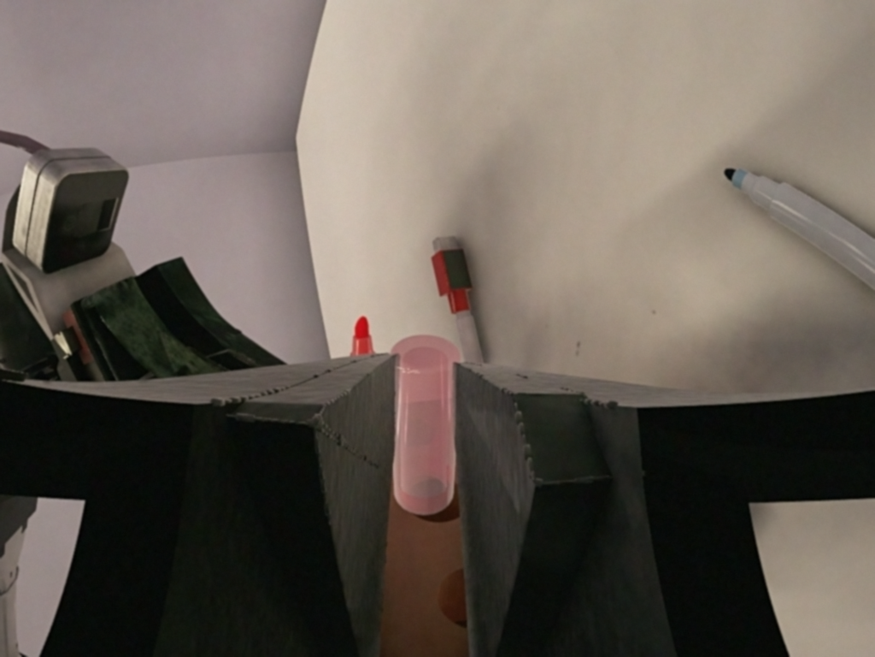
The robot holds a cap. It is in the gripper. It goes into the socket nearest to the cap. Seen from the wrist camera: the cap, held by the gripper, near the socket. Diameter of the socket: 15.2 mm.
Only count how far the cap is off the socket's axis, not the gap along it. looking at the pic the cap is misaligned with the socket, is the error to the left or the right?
to the left
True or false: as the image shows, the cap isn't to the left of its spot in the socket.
False
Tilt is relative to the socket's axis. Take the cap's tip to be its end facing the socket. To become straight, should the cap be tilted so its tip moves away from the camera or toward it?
It should be tilted so its tip moves toward the camera.
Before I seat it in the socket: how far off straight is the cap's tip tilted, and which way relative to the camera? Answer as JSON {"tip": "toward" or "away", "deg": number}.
{"tip": "away", "deg": 7}
